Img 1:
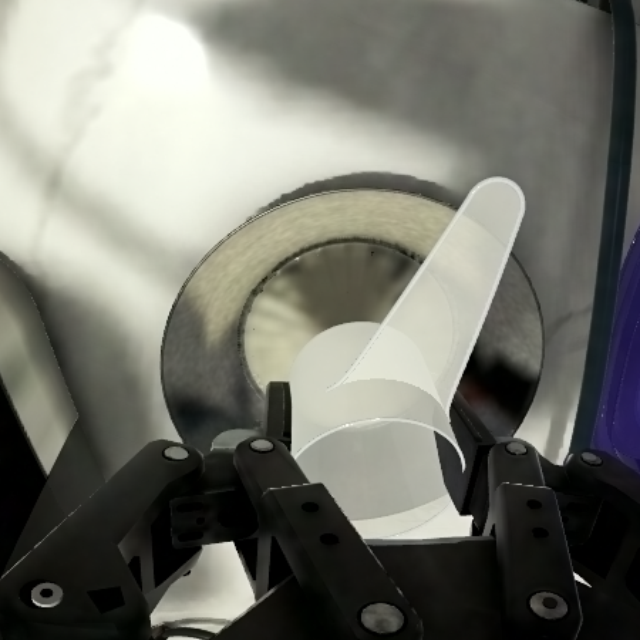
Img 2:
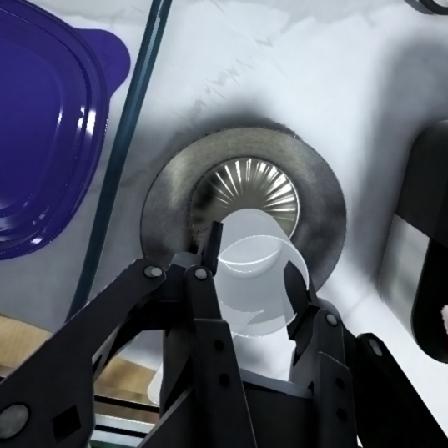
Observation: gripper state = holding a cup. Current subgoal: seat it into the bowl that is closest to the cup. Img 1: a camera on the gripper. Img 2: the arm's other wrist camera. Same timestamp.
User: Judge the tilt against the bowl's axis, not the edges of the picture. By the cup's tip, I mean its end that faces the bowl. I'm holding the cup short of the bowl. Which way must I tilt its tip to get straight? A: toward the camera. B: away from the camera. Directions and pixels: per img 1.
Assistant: B
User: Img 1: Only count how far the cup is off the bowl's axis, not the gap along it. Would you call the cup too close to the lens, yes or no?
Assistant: Yes
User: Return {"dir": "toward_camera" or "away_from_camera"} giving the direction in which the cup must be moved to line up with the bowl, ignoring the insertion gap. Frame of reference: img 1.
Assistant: {"dir": "away_from_camera"}
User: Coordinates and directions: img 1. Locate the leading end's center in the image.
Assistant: [356, 375]
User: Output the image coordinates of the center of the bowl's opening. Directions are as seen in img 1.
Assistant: [358, 384]
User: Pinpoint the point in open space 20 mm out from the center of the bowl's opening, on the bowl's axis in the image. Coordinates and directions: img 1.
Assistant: [366, 419]
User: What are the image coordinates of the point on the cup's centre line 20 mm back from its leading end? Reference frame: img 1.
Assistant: [363, 416]
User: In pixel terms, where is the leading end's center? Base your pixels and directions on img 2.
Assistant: [247, 242]
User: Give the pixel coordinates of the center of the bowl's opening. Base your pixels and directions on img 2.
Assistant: [248, 229]
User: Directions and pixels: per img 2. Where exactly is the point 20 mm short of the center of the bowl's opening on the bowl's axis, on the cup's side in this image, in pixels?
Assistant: [250, 245]
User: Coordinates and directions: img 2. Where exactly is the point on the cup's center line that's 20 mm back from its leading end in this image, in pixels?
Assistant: [251, 257]
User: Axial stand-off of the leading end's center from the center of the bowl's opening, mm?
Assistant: 4.5 mm
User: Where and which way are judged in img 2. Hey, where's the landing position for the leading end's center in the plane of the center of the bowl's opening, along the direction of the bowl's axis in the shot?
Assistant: [247, 238]
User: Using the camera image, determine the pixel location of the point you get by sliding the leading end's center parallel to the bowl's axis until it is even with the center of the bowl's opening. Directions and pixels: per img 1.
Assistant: [355, 368]
